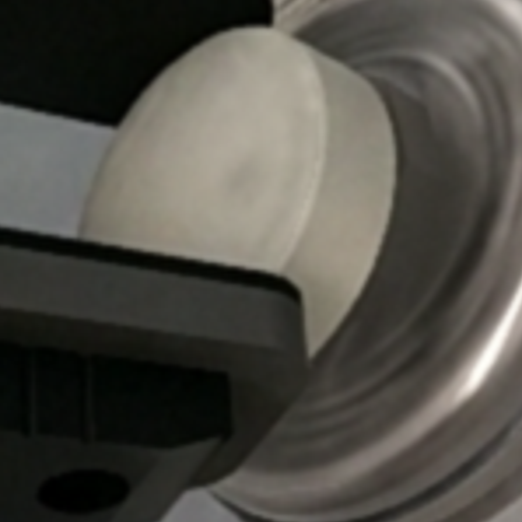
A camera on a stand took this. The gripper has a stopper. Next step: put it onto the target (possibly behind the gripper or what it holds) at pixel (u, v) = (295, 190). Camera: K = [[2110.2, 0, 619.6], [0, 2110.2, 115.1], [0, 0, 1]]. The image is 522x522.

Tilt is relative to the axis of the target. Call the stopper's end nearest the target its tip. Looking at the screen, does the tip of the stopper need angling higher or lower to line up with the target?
Lower
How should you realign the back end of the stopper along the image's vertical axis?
Tilt it up
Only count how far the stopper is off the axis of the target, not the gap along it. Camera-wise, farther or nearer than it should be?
Nearer
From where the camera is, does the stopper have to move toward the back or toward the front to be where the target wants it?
back
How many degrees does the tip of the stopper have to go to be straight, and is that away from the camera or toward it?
3°, away from the camera
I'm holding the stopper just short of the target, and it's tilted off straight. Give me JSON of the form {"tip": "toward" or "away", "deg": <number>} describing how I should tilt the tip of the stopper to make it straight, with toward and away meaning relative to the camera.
{"tip": "away", "deg": 3}
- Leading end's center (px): (265, 228)
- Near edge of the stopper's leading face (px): (361, 289)
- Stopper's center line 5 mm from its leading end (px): (219, 207)
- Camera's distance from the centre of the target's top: 18.5 cm
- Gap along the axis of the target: 4.2 mm
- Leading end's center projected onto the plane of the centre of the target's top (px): (298, 248)
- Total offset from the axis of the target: 6.0 mm
